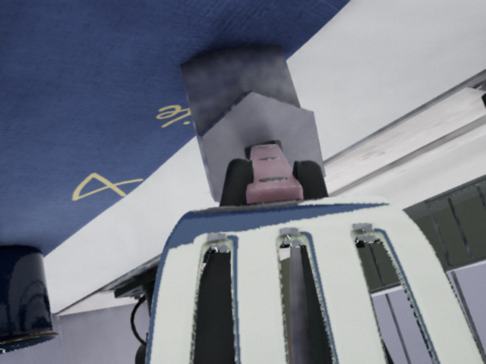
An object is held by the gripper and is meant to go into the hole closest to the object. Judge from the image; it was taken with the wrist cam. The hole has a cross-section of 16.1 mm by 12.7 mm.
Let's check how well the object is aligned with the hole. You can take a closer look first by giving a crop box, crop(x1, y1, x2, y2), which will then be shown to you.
crop(210, 100, 310, 200)
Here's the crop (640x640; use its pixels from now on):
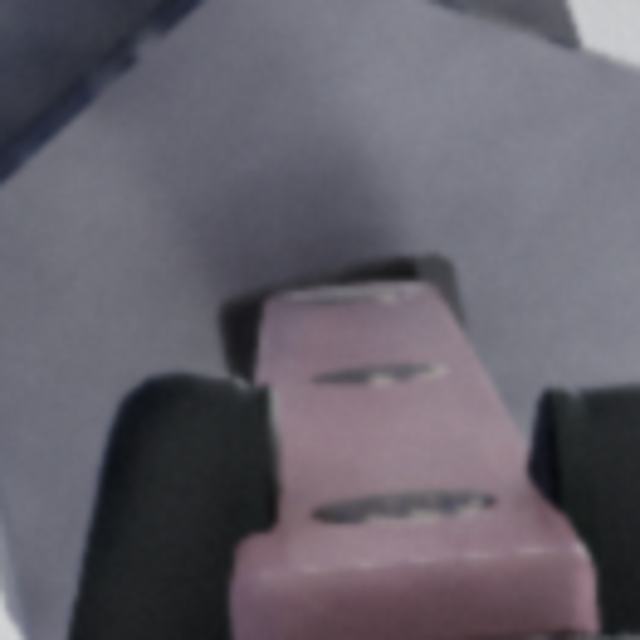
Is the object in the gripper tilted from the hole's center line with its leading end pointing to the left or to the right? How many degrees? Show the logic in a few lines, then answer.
Leading end at [353, 339]
50 mm back along its center line: [370, 428]
If it were straight, that would be at [537, 404]
The difference has a component of 163.7 px to the left
At about 19.12 px/mm, that's 163.7 / 19.12 = 8.6 mm
Its back end leans asin(8.6 / 50) = 10° that way, so its leading end points to the right
Answer: right, 10°
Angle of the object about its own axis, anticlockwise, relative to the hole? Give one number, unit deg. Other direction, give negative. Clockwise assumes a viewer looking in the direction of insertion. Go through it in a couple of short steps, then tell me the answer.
Across its leading end, its midline runs from [291, 345] to [416, 334]
Matched to the hole, that would run from [292, 352] to [415, 327]
So it's rolled about 7° clockwise
Answer: -7
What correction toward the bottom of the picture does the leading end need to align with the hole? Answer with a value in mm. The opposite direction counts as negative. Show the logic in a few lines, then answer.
Leading end at [353, 339], hole at [350, 363]
Gap along the axis ≈ 0.3 mm
Pushed straight in, it lands at [352, 339]
Its miss has a component of 23.6 px toward the top of the picture
Scale that way ≈ 15.09 px/mm
Offset = 23.6 / 15.09 = 1.6 mm
Answer: 1.6
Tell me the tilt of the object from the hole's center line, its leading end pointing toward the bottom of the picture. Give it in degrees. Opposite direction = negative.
-1
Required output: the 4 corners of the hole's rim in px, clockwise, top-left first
[212, 296], [449, 243], [486, 429], [251, 483]
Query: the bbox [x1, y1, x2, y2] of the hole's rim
[212, 243, 486, 483]
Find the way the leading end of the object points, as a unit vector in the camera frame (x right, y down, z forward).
[0.02, -0.14, 0.99]
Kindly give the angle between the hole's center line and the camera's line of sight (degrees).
12°
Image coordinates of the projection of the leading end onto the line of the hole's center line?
[351, 363]
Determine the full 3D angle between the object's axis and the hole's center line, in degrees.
10°
